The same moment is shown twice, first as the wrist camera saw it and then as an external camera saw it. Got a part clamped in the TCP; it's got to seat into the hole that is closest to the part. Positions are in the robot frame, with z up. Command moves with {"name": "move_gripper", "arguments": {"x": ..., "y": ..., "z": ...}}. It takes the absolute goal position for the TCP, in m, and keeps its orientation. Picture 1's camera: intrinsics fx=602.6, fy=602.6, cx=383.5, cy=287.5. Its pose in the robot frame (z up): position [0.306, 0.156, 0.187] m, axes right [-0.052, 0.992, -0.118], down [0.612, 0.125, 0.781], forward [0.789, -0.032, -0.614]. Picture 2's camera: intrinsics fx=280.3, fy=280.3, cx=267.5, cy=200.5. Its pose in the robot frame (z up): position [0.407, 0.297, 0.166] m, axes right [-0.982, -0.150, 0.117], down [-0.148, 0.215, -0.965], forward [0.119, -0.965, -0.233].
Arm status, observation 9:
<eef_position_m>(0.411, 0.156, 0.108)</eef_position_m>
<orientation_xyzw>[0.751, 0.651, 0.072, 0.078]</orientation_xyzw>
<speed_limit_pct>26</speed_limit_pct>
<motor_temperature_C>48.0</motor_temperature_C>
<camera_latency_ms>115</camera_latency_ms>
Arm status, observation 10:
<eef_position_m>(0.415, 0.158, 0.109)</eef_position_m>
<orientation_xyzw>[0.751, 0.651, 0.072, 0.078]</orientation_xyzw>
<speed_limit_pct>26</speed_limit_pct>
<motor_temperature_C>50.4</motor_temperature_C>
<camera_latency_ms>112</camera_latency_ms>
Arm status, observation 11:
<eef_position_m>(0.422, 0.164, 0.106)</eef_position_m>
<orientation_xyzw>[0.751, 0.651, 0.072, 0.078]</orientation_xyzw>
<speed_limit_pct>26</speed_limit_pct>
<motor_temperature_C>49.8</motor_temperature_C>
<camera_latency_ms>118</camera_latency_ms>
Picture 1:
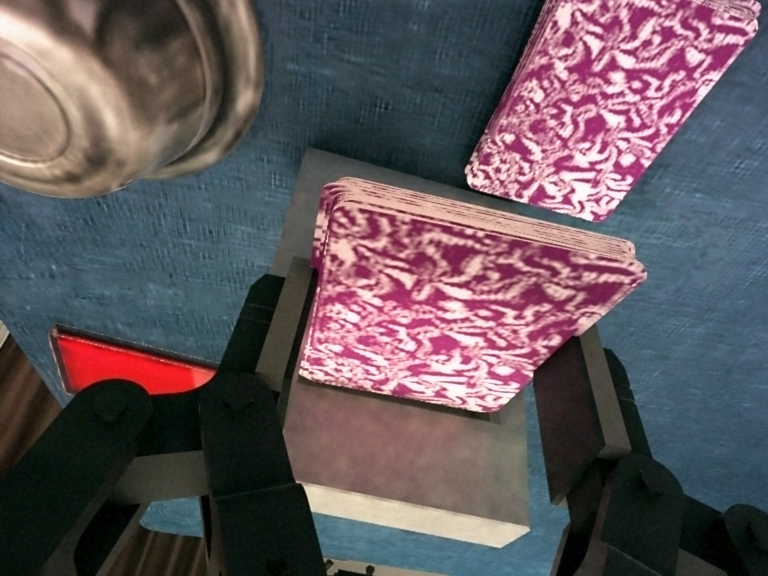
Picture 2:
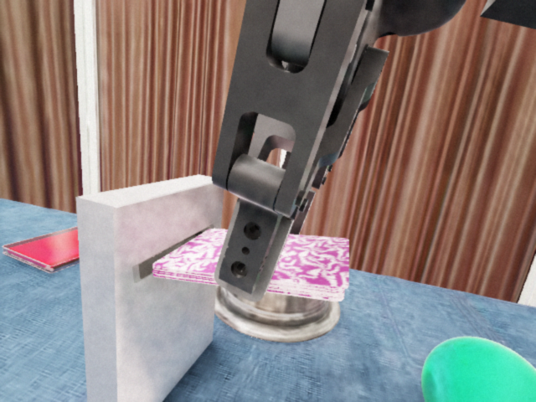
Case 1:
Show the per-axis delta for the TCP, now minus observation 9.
(0.011, 0.008, -0.002)
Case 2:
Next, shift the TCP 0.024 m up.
{"name": "move_gripper", "arguments": {"x": 0.422, "y": 0.164, "z": 0.130}}
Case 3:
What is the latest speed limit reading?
26%
